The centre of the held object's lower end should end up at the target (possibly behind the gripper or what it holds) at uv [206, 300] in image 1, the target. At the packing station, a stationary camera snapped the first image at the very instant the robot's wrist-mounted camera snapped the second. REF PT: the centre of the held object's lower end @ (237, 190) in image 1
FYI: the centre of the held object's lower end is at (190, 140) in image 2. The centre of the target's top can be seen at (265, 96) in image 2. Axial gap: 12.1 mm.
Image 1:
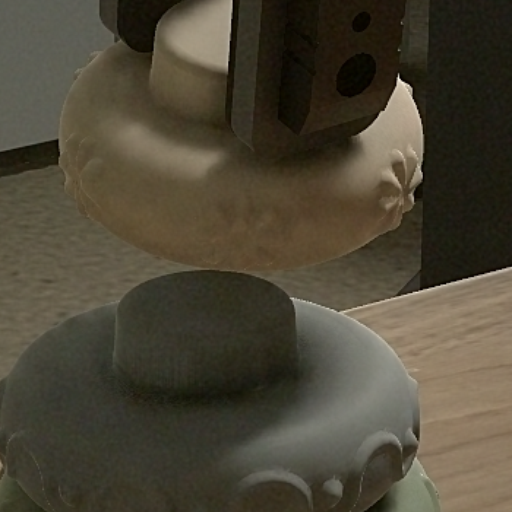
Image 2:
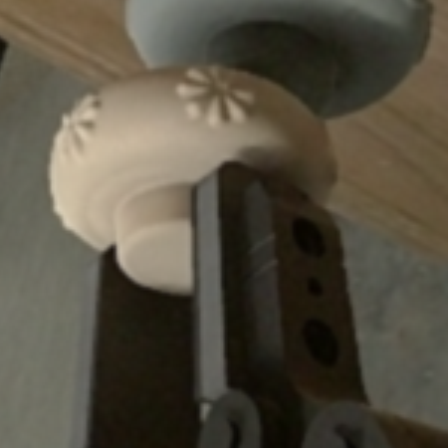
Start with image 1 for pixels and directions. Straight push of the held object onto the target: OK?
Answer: No. Swing the held object's tail end 3° to the left and 10° further from the camera, pivoting on its leading end. Move the held object 5 mm to the left and 12 mm nearer to the camera. Then push it straight on.
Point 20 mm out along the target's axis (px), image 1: (205, 170)
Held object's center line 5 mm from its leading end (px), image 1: (239, 160)
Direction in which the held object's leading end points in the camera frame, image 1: [-0.03, 0.81, 0.59]
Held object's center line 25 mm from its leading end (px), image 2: (190, 256)
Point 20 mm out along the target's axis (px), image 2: (254, 186)
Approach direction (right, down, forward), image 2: [0.19, -0.83, 0.52]
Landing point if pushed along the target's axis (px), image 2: (199, 88)
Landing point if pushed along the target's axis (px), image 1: (237, 266)
